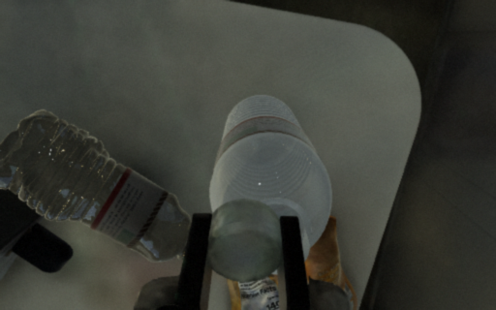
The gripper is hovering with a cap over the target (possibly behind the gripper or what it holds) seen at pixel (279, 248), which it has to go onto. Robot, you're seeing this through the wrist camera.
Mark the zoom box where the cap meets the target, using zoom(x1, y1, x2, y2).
zoom(130, 80, 360, 310)
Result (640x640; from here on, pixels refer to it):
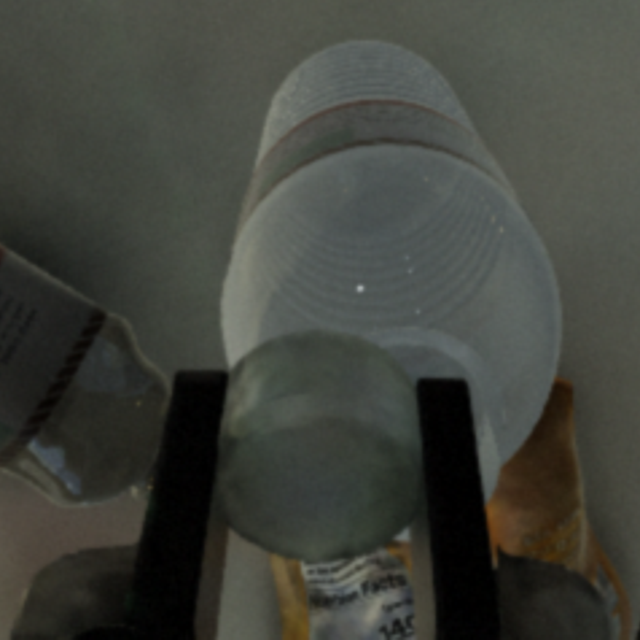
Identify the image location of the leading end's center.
(318, 414)
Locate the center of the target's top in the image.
(414, 468)
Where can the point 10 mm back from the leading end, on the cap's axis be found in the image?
(318, 466)
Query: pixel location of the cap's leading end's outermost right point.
(420, 407)
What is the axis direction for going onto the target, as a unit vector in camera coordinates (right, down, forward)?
[0.00, -0.31, 0.95]
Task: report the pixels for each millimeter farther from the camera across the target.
6.2
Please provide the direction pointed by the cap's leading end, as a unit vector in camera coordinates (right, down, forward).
[-0.01, -0.46, 0.89]
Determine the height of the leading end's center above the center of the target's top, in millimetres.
4 mm
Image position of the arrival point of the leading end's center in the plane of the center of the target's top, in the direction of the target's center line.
(318, 400)
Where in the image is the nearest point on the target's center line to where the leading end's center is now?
(416, 483)
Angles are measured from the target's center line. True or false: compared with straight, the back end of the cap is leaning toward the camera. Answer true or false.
false
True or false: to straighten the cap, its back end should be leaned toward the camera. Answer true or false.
true
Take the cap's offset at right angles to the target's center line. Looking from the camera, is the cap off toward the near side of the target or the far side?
Near side
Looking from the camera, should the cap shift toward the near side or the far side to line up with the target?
Far side
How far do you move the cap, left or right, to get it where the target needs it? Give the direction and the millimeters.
13 mm right
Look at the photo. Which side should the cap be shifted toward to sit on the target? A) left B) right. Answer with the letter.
B
